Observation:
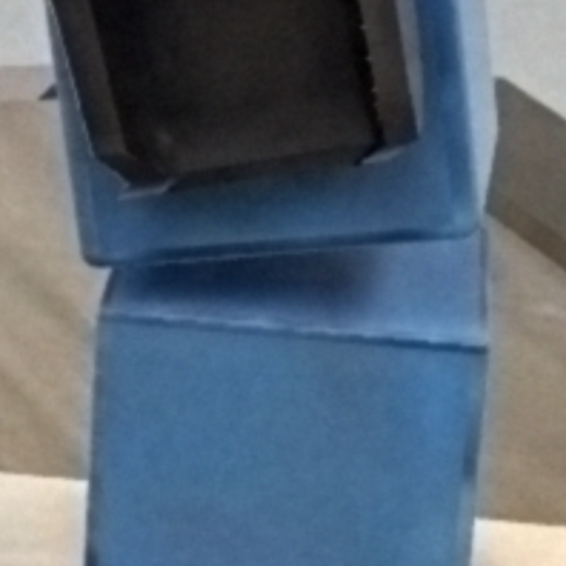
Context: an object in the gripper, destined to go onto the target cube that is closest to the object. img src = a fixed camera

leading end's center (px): [297, 202]
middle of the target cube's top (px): [303, 264]
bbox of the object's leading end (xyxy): [74, 135, 503, 275]
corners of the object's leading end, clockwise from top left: [131, 167], [503, 135], [481, 242], [74, 275]
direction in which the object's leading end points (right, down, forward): [0.12, 0.93, 0.34]
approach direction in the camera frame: [-0.06, 0.93, 0.37]
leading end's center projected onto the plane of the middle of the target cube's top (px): [292, 261]

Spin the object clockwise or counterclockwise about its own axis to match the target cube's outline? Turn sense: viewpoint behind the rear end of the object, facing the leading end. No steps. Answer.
counterclockwise

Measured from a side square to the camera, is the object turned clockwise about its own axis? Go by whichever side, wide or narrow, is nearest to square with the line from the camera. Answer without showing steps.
yes

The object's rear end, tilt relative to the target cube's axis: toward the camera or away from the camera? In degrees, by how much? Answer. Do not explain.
1 deg away

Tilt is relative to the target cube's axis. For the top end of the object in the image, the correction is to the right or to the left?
right

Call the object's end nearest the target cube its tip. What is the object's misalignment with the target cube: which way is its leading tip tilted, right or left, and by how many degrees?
Right, 11 degrees

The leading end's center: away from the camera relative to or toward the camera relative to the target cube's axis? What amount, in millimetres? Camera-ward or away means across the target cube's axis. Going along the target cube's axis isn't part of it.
0.6 mm away

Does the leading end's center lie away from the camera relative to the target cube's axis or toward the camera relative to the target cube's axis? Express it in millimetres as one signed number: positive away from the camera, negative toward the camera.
0.6
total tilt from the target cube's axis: 11 deg
